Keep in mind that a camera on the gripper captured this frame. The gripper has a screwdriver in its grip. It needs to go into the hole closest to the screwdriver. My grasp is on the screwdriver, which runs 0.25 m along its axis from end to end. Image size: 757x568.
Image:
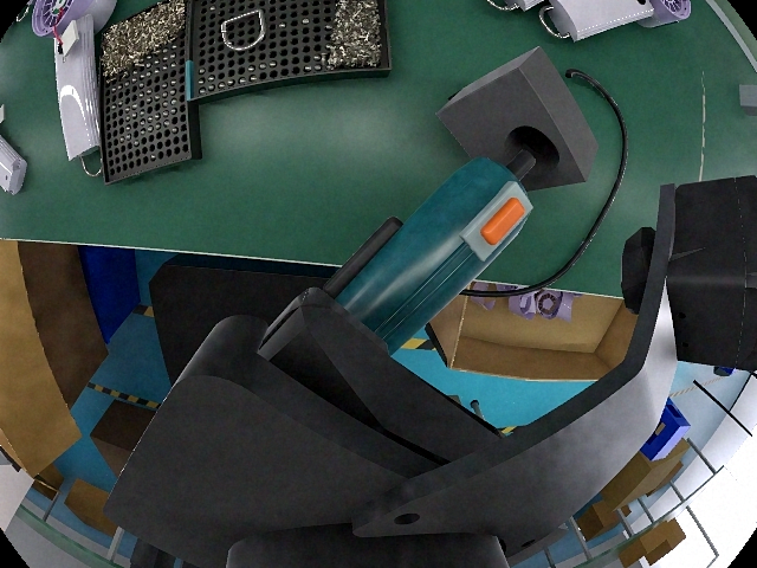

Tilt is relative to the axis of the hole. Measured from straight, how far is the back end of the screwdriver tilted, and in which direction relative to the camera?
19.2°, away from the camera

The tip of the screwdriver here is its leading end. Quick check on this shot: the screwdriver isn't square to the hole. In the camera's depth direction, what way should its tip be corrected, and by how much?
Away from the camera, 19.2°

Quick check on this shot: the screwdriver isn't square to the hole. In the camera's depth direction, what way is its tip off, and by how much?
Toward the camera, 19.2°

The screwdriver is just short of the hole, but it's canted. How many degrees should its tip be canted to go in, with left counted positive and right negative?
+10.1°
